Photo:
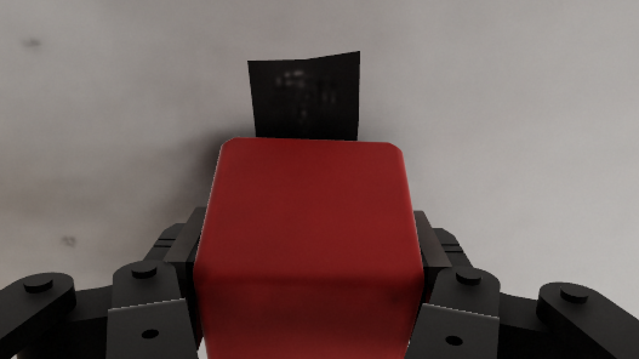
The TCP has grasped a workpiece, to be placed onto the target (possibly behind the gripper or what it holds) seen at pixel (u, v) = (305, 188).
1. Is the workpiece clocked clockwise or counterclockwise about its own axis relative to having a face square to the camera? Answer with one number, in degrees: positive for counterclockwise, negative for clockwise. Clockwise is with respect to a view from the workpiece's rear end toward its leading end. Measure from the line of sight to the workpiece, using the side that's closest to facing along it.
-1
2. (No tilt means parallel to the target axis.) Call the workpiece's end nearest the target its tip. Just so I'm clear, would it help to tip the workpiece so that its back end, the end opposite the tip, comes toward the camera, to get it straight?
Yes
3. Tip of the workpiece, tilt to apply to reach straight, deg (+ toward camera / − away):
-3°
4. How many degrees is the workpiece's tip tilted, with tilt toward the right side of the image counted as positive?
12°
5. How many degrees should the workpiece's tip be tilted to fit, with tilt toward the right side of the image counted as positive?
-12°
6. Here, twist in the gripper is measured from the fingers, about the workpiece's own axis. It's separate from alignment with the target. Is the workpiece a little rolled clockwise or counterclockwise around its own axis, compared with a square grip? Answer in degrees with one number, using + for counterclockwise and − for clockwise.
-1
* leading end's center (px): (310, 200)
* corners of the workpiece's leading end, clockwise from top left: (223, 133), (401, 139), (381, 255), (234, 250)
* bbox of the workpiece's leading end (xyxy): [223, 133, 401, 255]
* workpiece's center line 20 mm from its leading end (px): (308, 251)
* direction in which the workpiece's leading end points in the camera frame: [0.02, -0.66, 0.75]
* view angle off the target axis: 38 deg
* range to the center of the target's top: 16.7 cm
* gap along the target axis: 7 mm
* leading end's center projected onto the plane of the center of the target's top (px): (306, 186)
